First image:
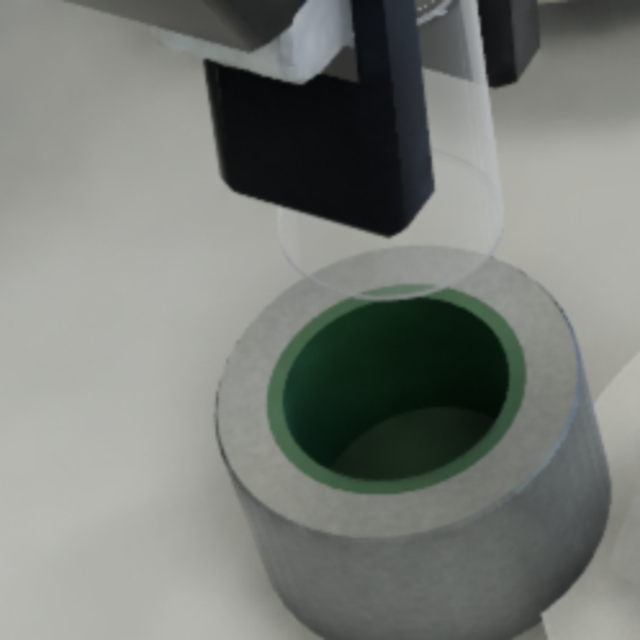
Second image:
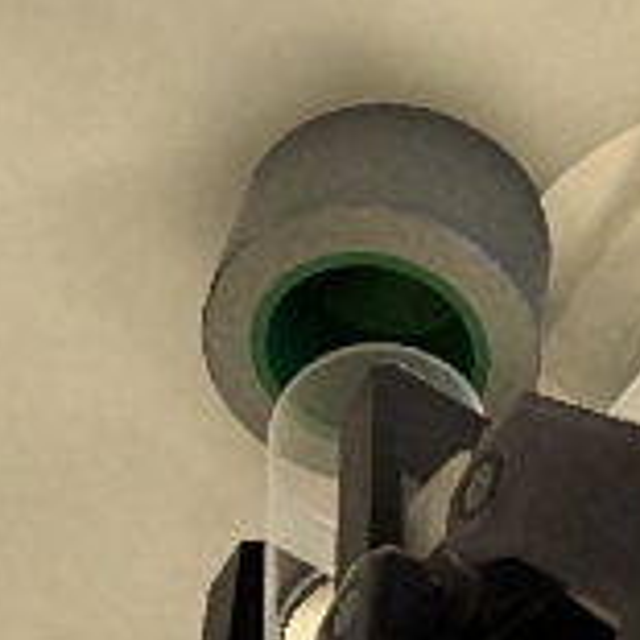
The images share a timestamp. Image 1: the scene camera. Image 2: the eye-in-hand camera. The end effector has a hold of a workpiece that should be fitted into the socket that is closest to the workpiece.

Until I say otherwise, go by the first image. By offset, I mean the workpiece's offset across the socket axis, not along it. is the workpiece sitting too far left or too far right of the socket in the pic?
too far right
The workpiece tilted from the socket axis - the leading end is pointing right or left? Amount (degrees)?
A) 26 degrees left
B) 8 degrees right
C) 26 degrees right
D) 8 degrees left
D
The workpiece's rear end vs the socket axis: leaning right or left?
right
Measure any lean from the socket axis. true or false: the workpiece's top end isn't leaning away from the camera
false
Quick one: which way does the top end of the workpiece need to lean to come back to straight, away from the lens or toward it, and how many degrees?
Toward the lens, 7°
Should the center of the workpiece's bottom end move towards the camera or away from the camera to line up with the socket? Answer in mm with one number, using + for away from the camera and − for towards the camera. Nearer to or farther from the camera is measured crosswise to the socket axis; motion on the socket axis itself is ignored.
-4
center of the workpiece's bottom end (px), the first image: [391, 223]
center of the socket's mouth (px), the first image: [395, 387]
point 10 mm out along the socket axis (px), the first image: [378, 332]
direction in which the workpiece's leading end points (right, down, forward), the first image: [0.12, 0.70, 0.70]
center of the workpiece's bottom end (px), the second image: [378, 441]
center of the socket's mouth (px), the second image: [369, 353]
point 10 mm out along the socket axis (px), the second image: [356, 406]
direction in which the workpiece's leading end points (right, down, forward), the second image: [-0.02, -0.31, 0.95]
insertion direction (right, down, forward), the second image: [0.11, -0.43, 0.89]
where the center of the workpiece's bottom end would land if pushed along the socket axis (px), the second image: [403, 322]
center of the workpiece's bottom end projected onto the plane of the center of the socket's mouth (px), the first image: [427, 346]
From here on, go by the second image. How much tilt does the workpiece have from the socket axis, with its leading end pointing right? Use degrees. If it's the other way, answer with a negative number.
-6
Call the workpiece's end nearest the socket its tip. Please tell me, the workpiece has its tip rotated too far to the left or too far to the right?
Too far to the left.
